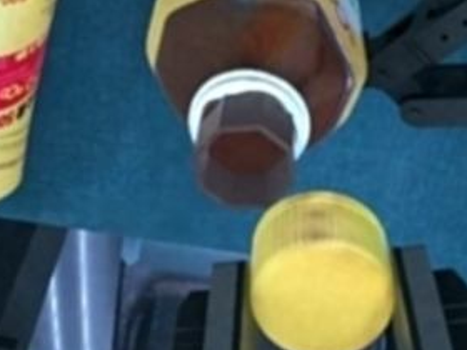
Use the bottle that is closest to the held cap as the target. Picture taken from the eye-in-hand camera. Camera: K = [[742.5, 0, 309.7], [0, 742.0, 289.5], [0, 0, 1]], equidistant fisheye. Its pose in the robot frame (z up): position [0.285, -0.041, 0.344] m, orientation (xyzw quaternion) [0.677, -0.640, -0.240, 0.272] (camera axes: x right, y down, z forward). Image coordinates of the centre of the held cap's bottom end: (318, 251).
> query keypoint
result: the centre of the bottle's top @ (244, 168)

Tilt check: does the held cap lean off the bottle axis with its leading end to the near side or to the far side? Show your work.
If it were straight, the held cap would be seen about 40° from end-on
It's seen about 33° from end-on
Its tail end leans 40 - 33 = 7° to the near side, so its leading end points to the far side
Answer: Far side
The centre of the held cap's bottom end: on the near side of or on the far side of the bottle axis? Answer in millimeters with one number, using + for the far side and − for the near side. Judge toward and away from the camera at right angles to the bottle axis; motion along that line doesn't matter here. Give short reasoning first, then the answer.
Leading end at (318, 251), bottle at (244, 168)
Gap along the axis ≈ 18.5 mm
Pushed straight on, it lands at (315, 201)
Its miss has a component of 31.8 px to the far side
Scale that way ≈ 3.56 px/mm
Offset = 31.8 / 3.56 = 8.9 mm
Answer: 8.9
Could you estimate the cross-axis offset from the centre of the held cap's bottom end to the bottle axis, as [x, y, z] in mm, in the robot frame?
[8.5, 16.7, 0.0]
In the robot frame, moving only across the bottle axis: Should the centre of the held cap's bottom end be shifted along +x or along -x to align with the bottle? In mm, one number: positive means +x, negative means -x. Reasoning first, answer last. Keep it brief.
Move right ≈ -16.4 mm, along [0.03, -1.00, 0.00]
Move to the far side ≈ -8.9 mm, along [-1.00, -0.03, 0.00]
x: -16.4 × 0.03 + -8.9 × -1.0 = 8.4 mm
Answer: 8.4
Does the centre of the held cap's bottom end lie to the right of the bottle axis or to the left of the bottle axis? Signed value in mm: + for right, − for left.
16.4
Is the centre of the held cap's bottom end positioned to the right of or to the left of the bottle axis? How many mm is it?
Right, 16.4 mm
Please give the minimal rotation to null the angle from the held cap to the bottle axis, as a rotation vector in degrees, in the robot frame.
[1, -6, 0]
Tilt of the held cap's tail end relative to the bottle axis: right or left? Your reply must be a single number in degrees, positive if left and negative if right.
1
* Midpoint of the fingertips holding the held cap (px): (323, 307)
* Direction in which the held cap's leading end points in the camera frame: [-0.02, -0.59, 0.81]
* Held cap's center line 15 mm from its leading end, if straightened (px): (320, 299)
